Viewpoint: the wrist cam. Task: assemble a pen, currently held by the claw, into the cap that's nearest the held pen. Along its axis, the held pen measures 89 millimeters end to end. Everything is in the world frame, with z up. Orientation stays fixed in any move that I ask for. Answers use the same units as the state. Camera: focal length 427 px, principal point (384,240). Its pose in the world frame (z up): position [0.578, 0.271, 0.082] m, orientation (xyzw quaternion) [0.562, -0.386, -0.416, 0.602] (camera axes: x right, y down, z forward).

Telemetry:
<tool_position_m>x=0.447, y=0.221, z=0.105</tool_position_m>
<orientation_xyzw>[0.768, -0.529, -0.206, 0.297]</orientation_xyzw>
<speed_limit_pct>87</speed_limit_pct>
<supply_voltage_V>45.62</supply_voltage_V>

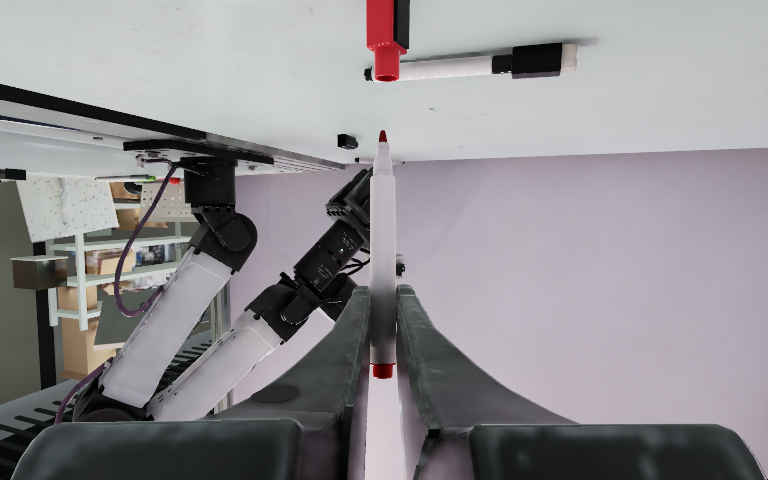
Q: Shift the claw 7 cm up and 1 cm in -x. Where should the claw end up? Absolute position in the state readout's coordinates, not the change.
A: x=0.437, y=0.221, z=0.175
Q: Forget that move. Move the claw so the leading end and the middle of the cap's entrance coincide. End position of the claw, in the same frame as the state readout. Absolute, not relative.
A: x=0.448, y=0.220, z=0.086
